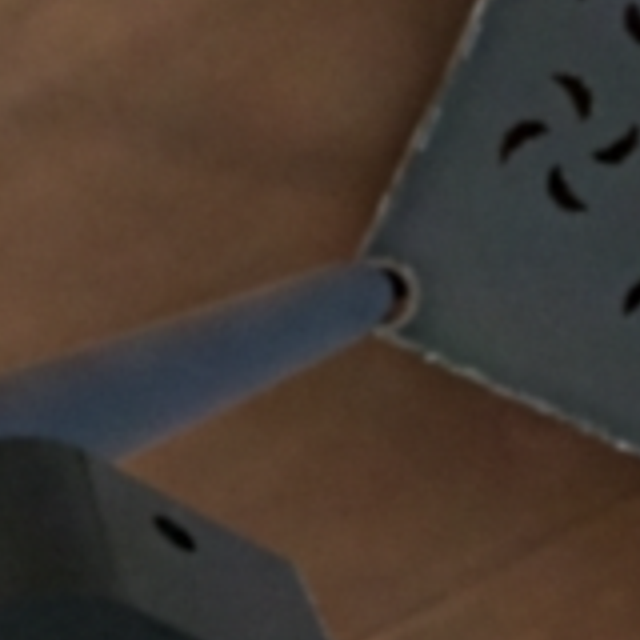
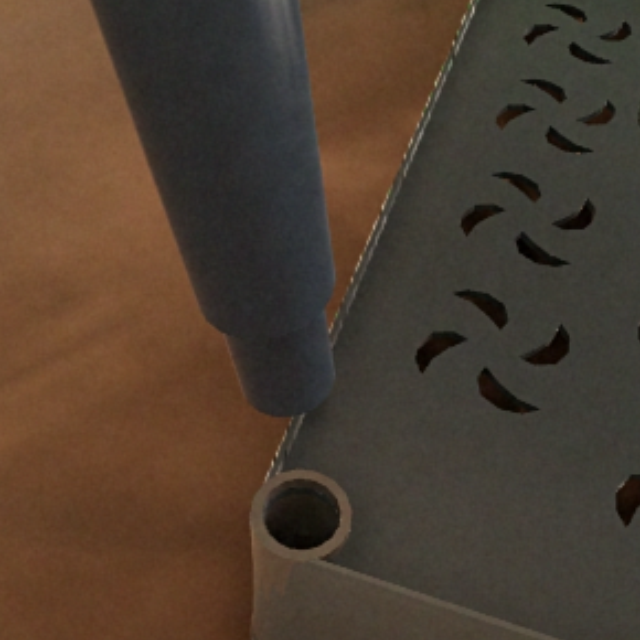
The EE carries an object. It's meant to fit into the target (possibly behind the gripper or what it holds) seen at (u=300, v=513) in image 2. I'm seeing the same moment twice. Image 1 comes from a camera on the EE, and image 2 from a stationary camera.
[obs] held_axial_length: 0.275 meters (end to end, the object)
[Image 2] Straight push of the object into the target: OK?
No. Swing the object's tail end 8.6° right, pivoting on its leading end. Shift the object 3 mm right and 3 mm towards the camera. Then guide it straight in.
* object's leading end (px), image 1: x=362, y=293
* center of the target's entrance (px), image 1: x=380, y=296
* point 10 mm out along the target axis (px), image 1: x=378, y=300
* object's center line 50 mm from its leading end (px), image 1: x=304, y=319
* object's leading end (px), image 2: x=287, y=377
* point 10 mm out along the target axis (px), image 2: x=302, y=482
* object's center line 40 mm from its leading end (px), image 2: x=225, y=117
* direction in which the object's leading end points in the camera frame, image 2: [0.15, 0.55, 0.82]
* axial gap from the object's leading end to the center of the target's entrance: 32 mm
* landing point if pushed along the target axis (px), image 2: x=285, y=496
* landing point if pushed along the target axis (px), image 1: x=370, y=280

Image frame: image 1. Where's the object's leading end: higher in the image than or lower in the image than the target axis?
higher
